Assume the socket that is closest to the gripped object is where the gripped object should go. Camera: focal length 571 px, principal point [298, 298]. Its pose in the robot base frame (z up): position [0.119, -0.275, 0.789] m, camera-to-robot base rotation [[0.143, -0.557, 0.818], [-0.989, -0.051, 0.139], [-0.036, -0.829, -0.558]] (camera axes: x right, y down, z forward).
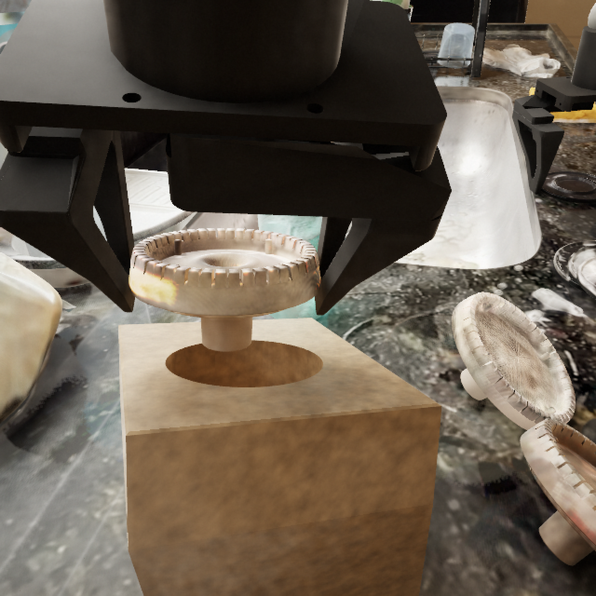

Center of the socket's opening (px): [245, 360]
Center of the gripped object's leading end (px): [226, 342]
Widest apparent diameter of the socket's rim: 158 px
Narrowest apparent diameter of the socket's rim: 47 px
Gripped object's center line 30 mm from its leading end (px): [226, 267]
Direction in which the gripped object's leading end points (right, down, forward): [-0.04, 0.95, 0.32]
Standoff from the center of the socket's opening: 7.2 mm
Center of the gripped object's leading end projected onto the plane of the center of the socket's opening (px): [226, 360]
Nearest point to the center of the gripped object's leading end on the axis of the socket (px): [245, 342]
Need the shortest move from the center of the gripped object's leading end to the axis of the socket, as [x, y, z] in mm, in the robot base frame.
[1.3, -7.0, -0.7]
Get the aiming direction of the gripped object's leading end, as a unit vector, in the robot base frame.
[-0.27, 0.03, -0.96]
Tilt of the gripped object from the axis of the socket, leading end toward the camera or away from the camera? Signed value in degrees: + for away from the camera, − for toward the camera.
7.9
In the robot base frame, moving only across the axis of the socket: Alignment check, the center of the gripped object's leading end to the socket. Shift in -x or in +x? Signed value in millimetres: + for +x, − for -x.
1.3
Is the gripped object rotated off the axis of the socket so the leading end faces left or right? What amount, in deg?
Right, 0.9°
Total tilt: 8.0°
